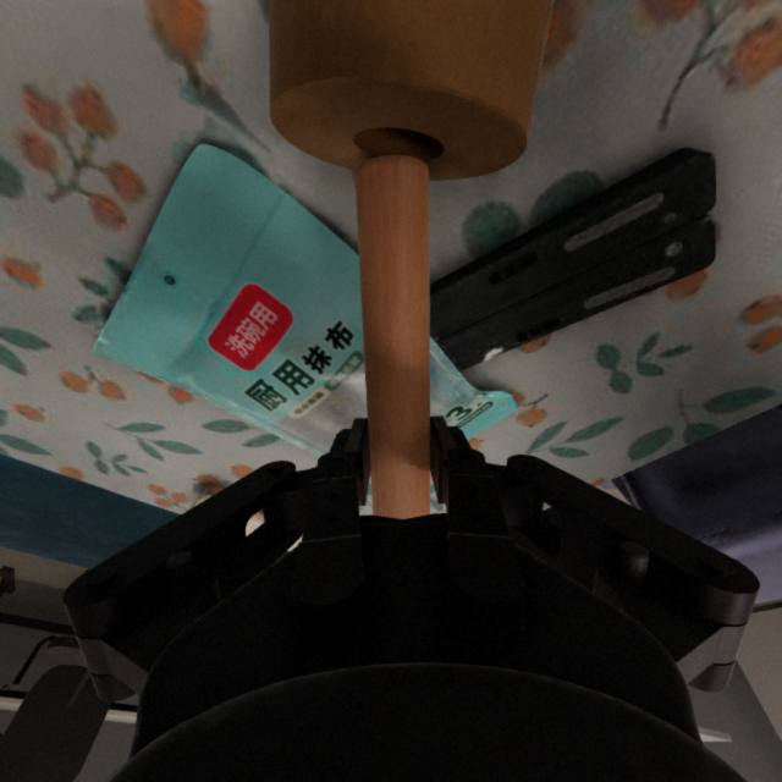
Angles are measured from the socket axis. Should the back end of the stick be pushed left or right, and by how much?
Left, 7.6°

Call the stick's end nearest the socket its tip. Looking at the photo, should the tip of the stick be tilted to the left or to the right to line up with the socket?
To the right.

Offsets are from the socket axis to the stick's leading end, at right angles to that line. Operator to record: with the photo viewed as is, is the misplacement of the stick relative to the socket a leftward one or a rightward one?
Leftward

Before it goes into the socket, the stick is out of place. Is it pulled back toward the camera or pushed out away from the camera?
Pushed out
